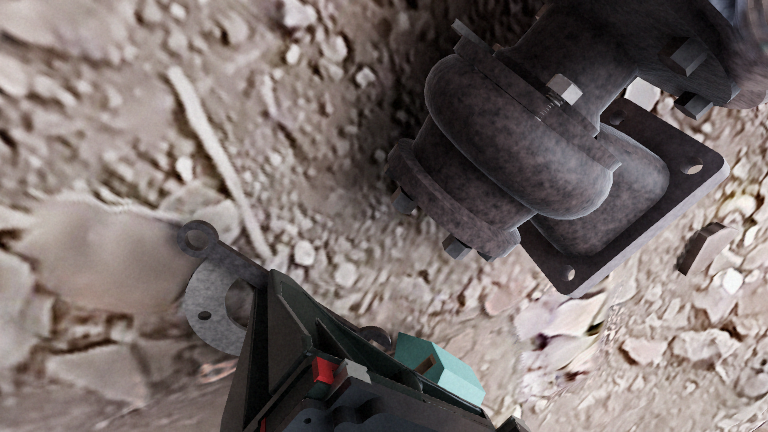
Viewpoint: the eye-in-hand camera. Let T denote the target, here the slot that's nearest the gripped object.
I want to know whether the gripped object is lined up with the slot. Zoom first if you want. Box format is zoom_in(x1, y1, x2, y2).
zoom_in(350, 310, 460, 420)
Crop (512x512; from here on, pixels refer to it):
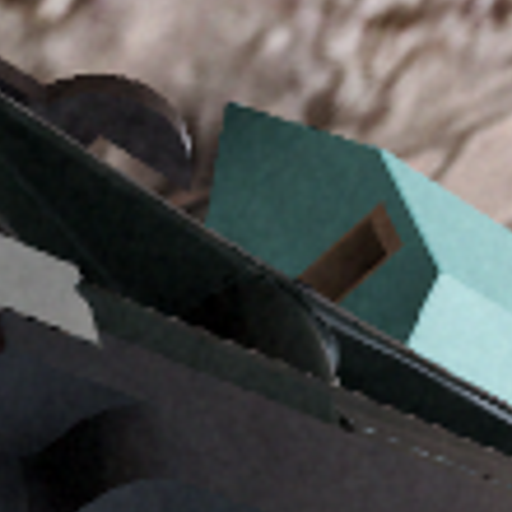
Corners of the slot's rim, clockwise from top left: [233, 339], [369, 217], [387, 254], [247, 378]
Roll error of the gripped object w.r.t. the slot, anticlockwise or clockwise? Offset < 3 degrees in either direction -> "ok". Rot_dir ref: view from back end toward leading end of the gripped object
ok
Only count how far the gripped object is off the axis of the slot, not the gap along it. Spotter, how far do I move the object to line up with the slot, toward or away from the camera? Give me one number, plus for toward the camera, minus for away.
-5.8 mm
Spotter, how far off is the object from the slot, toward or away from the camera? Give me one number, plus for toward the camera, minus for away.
+5.8 mm
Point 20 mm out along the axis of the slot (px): [208, 241]
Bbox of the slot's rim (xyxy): [233, 217, 387, 378]
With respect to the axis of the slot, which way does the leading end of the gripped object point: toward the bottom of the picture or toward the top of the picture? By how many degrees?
2 degrees down
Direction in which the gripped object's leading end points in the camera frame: [0.77, 0.57, 0.27]
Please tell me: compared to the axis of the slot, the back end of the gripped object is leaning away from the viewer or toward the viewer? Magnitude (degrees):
15 degrees away
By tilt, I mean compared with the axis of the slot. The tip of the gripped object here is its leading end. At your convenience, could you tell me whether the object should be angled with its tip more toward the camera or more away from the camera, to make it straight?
Away
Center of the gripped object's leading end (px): [161, 209]
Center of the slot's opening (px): [308, 297]
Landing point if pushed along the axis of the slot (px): [340, 310]
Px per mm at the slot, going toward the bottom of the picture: 8.1
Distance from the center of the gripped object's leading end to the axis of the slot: 5.8 mm
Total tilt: 15 degrees
